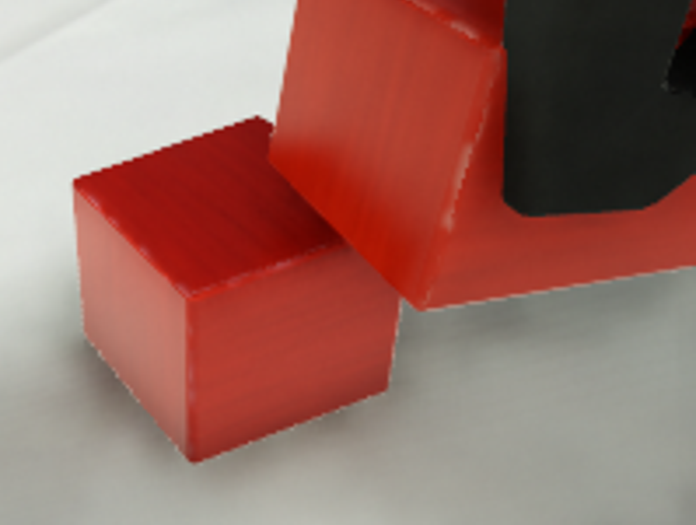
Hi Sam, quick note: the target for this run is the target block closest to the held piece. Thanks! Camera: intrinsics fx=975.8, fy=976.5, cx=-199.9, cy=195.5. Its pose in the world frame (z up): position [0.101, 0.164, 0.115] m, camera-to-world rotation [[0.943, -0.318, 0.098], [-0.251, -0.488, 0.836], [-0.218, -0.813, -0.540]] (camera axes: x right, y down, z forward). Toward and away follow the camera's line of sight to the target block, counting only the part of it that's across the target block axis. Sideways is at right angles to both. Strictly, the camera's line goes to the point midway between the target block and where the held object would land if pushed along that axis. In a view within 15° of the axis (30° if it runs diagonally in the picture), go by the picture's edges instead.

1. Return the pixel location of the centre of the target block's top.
x=228, y=193

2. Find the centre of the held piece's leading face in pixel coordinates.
x=461, y=210

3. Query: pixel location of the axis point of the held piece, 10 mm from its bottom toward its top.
x=483, y=137

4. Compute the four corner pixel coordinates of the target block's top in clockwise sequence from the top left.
x=66, y=176, x=259, y=110, x=421, y=214, x=190, y=298

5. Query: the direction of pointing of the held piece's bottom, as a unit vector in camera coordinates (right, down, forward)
[0.12, 0.83, 0.55]

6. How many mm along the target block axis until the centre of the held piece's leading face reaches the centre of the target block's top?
3.3 mm

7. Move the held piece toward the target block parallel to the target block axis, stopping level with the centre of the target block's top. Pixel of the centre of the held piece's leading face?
x=456, y=232

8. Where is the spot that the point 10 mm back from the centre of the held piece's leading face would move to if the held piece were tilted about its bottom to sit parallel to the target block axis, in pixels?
x=474, y=138

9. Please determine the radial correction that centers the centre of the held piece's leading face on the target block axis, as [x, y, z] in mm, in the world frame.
[-16.4, 20.4, 0.0]

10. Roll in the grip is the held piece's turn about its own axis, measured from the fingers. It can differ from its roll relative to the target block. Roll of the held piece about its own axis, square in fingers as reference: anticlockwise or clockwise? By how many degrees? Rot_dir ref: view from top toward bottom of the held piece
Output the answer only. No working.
0°

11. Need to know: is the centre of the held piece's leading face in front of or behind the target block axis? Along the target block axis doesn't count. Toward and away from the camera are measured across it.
In front

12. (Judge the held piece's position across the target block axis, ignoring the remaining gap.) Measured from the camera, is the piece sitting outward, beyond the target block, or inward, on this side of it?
Inward

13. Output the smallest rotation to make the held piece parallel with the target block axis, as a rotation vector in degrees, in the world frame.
[-2, -6, 0]

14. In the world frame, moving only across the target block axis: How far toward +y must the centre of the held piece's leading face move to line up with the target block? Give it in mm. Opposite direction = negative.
20.4

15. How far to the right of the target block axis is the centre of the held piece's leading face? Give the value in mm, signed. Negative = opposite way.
25.8

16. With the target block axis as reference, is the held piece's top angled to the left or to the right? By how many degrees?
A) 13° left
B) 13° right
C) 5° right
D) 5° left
C

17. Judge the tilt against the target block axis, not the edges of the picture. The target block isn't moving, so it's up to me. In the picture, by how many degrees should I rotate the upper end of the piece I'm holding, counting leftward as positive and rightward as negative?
5°

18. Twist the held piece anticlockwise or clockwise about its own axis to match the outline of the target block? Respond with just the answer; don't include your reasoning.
Anticlockwise

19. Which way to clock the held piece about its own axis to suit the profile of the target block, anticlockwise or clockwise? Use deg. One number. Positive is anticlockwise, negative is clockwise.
9

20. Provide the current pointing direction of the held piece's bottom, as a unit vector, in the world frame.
[-0.10, 0.03, -0.99]
